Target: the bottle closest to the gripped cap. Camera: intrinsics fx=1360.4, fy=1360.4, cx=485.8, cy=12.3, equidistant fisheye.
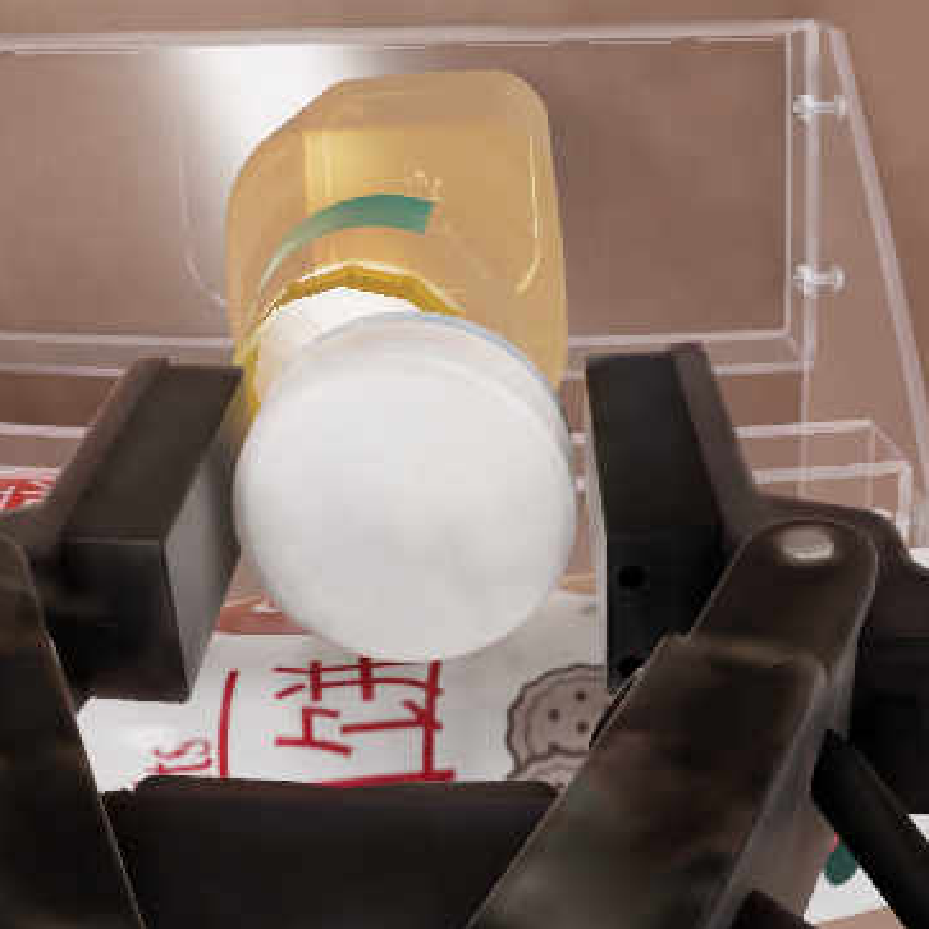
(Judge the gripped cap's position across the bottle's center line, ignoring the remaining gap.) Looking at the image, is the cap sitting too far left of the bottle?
No
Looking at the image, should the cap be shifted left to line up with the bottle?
Yes
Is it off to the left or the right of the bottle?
right
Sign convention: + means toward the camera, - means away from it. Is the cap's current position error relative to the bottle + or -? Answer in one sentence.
The error is -.
